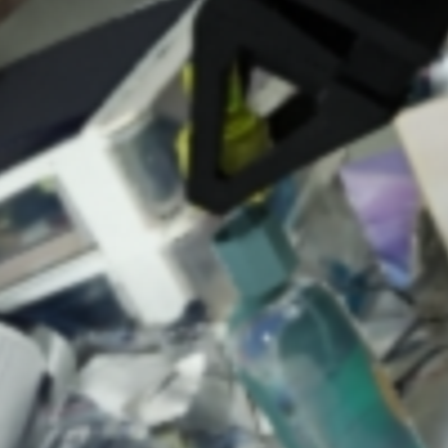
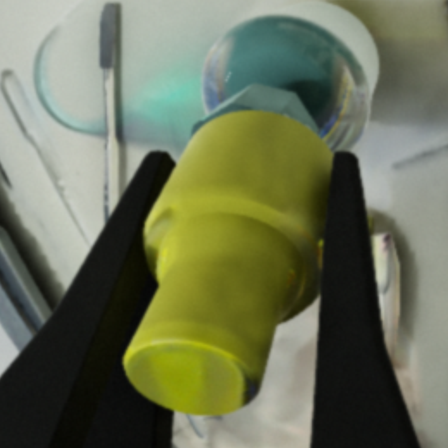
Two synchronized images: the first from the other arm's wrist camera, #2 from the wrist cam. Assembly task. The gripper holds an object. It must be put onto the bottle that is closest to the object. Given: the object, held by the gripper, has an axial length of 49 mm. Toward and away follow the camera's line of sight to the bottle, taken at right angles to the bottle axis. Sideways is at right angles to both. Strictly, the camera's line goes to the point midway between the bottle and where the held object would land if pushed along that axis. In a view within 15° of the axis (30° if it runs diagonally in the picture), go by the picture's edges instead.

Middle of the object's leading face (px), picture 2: (262, 180)

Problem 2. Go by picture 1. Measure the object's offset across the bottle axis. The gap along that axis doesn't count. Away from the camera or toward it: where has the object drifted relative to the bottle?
Away from it

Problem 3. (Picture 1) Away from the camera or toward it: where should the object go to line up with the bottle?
Toward it
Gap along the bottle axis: 10.2 mm
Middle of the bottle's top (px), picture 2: (243, 163)
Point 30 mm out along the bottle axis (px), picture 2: (201, 215)
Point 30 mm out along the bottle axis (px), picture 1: (203, 152)
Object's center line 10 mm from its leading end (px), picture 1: (228, 166)

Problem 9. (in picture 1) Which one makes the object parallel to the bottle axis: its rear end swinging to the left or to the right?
Left

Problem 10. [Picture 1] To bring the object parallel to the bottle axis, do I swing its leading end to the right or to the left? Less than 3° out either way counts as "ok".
Right
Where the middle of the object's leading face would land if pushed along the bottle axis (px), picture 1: (246, 216)
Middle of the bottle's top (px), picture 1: (241, 224)
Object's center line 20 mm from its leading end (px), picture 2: (238, 248)
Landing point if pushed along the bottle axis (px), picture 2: (272, 164)
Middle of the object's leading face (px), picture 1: (233, 192)
